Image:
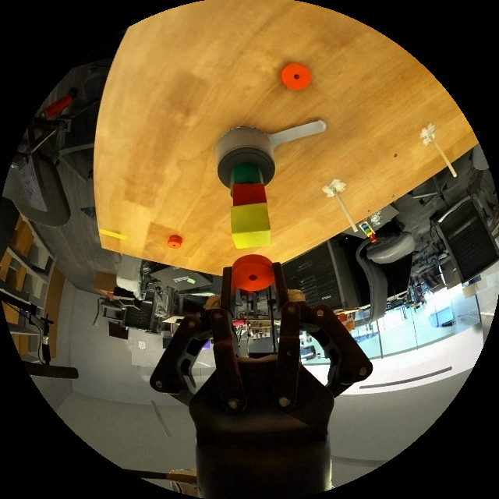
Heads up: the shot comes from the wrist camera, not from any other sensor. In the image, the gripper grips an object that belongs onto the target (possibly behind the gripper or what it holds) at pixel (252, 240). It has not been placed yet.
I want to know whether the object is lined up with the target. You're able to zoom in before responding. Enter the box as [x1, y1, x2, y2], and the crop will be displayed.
[190, 220, 290, 320]
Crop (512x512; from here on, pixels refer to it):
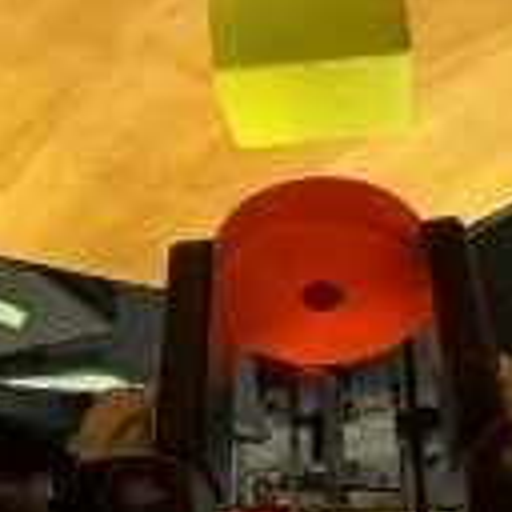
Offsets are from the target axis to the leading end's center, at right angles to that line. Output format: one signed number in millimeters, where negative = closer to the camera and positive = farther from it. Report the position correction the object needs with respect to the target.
-2.2
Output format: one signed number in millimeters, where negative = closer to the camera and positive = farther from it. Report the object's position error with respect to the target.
2.2
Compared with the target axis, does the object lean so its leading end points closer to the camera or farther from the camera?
farther
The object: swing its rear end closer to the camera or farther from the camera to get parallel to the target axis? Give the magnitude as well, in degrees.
farther, 21 deg
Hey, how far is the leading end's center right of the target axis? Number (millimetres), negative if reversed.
-1.7
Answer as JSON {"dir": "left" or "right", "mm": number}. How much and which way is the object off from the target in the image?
{"dir": "left", "mm": 1.7}
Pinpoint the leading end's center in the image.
(320, 253)
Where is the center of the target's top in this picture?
(318, 105)
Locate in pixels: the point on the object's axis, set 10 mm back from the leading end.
(323, 298)
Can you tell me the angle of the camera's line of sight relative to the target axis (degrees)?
59 deg
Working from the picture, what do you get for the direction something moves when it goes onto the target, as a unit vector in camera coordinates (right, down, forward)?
[-0.07, -0.88, 0.48]
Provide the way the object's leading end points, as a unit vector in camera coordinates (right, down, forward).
[-0.03, -0.65, 0.76]
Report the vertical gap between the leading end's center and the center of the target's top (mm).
27.3 mm
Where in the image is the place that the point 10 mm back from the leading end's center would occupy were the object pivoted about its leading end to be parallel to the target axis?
(325, 309)
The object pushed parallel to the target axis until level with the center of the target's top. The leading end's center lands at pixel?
(309, 112)
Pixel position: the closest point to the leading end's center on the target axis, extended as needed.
(330, 247)
